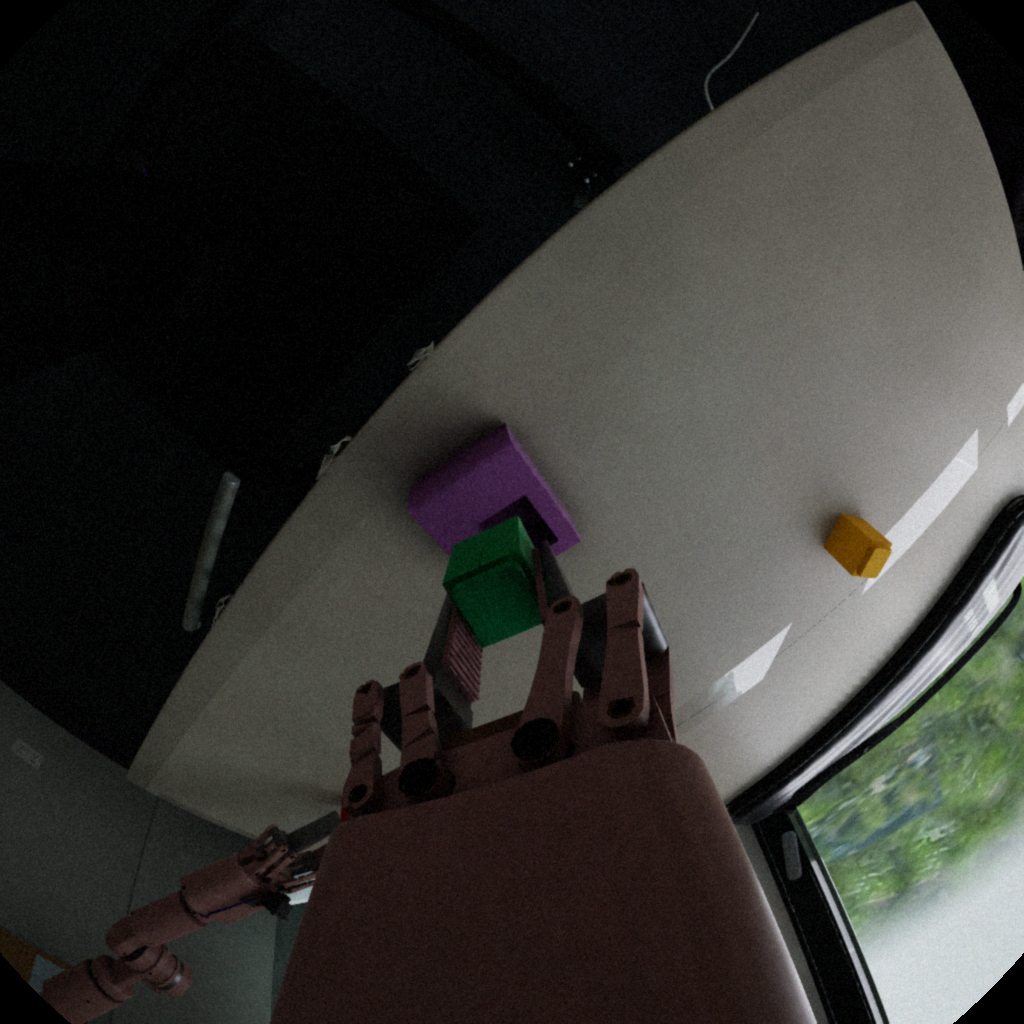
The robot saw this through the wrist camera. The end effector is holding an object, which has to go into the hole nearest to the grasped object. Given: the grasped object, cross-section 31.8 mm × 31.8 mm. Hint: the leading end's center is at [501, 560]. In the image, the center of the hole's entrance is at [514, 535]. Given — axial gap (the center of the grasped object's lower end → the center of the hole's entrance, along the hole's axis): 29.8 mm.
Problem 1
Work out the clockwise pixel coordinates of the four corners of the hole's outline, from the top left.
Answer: [468, 530], [525, 494], [558, 540], [505, 572]
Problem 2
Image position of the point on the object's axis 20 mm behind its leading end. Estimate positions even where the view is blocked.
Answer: [500, 579]
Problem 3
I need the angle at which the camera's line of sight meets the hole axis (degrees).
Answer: 34 degrees
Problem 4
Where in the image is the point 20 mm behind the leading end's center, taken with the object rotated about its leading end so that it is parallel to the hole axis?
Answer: [506, 588]
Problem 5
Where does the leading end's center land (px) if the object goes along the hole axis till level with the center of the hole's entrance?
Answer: [495, 525]
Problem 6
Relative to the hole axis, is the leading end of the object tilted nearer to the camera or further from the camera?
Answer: Further
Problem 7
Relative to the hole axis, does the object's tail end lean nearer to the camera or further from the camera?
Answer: Nearer
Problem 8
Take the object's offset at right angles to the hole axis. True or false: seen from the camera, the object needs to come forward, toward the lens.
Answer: False
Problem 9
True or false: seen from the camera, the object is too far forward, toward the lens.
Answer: True
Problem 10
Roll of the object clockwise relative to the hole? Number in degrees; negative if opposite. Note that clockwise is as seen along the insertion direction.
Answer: +8
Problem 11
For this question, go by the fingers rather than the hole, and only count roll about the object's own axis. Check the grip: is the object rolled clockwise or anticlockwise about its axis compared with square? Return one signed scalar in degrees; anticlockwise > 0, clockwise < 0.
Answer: -1
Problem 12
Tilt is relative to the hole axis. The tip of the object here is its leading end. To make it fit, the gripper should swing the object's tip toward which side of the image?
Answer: Left
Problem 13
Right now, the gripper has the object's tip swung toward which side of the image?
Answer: Right
